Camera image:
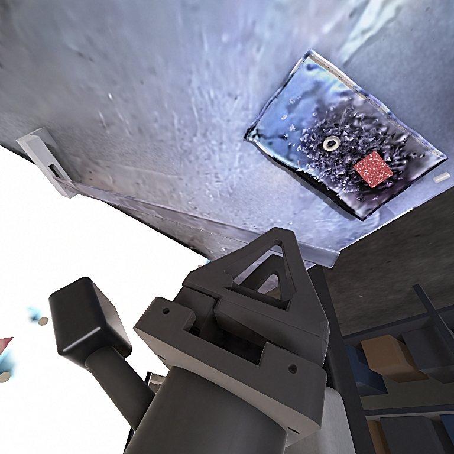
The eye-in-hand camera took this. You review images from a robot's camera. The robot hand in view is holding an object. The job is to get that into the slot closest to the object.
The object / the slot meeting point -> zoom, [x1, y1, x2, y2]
[30, 130, 140, 240]
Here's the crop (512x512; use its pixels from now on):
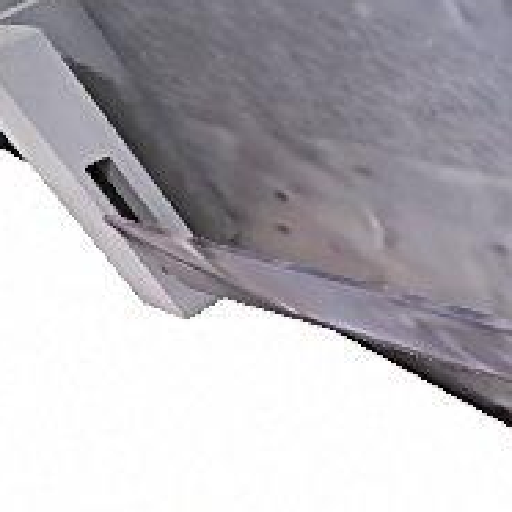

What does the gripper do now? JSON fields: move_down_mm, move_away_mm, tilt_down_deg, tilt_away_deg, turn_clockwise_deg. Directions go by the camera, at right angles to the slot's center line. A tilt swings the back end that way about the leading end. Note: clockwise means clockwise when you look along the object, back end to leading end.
{"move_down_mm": -7.8, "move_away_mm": -0.4, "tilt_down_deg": 2, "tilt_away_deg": -9, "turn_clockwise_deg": 16}
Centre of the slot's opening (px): (139, 217)
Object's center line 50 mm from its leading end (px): (280, 289)
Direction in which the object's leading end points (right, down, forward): [-0.90, -0.24, 0.37]
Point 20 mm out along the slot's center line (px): (174, 228)
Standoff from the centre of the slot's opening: 10 mm
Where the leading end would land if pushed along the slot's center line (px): (131, 246)
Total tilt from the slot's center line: 9°
